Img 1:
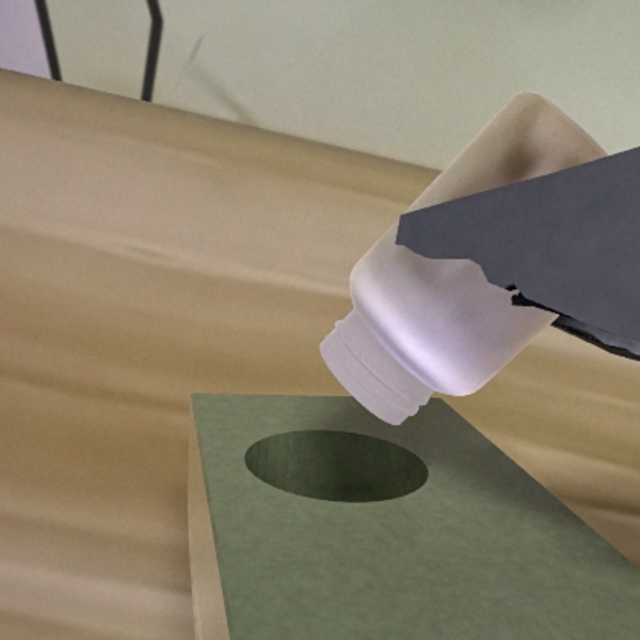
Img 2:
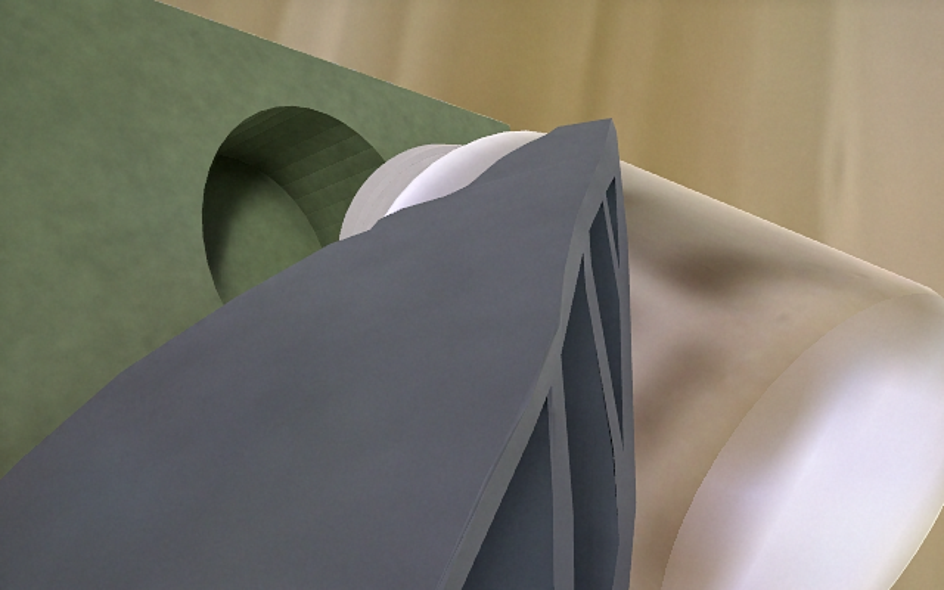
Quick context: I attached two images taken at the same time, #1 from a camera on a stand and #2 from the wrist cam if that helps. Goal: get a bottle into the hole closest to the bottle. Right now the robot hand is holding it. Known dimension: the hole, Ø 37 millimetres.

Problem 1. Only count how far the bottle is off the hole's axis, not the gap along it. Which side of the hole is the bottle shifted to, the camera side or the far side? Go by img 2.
The camera side, 2 mm.
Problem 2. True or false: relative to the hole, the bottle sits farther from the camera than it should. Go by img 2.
False
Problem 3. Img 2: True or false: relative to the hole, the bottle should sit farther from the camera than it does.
True
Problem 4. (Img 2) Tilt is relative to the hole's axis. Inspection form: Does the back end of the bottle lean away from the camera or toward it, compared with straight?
The back end leans 26.3° toward the camera.
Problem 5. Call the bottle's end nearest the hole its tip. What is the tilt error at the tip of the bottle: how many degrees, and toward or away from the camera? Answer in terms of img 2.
26.3° away from the camera
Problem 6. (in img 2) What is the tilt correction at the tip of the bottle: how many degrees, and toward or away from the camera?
26.3° toward the camera
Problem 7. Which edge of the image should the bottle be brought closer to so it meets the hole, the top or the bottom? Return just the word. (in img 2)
top
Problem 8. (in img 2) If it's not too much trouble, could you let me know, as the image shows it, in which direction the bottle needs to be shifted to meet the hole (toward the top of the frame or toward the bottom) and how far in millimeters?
Toward the top of the frame, 3 mm
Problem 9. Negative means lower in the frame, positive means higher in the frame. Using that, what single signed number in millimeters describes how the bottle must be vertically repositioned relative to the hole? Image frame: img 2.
+3 mm
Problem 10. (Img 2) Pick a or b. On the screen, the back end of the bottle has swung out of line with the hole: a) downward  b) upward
a
